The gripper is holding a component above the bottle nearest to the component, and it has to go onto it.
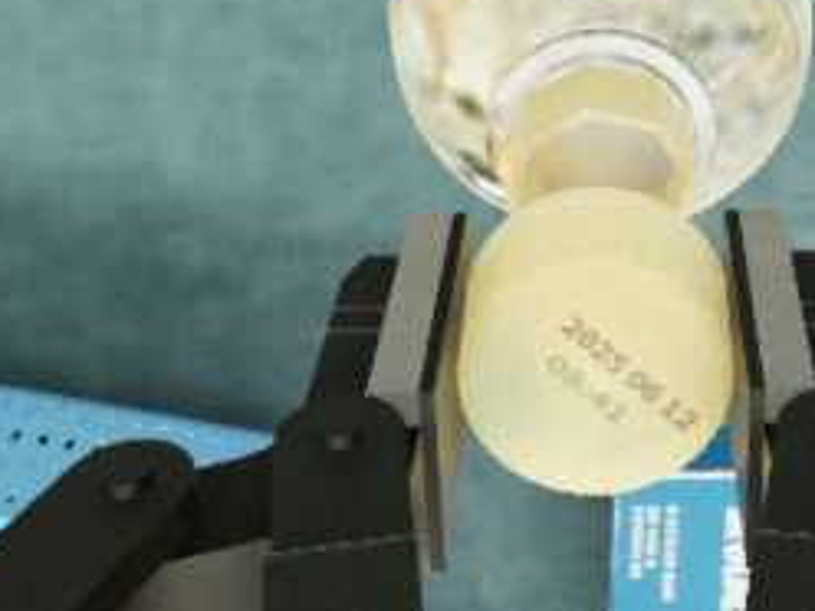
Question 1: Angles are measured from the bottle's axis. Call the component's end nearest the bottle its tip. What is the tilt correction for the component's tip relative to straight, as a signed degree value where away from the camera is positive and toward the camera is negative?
-5°
